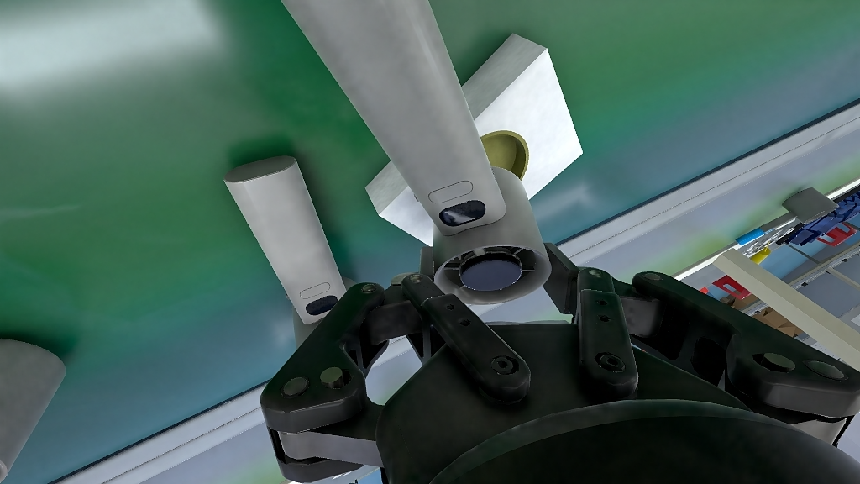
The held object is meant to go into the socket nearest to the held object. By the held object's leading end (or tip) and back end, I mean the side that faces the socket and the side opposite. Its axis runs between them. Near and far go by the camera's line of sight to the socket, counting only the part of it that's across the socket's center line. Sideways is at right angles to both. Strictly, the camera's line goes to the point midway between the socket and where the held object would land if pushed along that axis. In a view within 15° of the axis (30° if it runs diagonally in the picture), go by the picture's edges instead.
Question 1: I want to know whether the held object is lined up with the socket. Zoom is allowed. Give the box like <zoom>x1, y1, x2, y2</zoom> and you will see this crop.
<zoom>260, 60, 540, 340</zoom>
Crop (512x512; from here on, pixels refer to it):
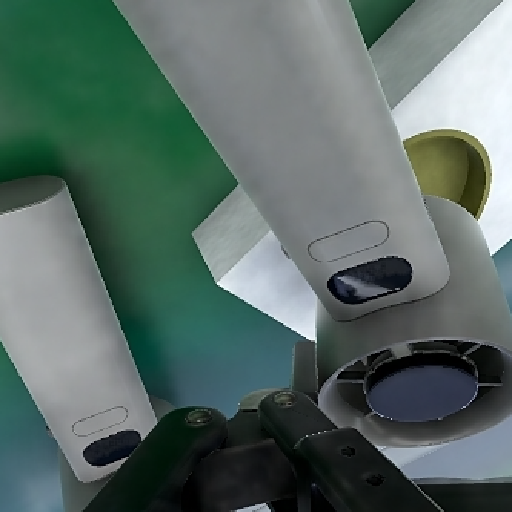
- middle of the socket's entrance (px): [414, 215]
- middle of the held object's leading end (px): [398, 259]
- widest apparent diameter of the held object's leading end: 171 px
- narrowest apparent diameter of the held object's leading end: 117 px
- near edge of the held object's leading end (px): [354, 206]
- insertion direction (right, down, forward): [-0.41, -0.67, 0.62]
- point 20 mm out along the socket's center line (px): [447, 248]
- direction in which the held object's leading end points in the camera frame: [-0.03, -0.79, 0.61]
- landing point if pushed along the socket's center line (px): [376, 233]
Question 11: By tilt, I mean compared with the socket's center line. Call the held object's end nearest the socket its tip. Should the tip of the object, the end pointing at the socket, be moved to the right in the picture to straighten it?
No
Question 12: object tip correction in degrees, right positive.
-21
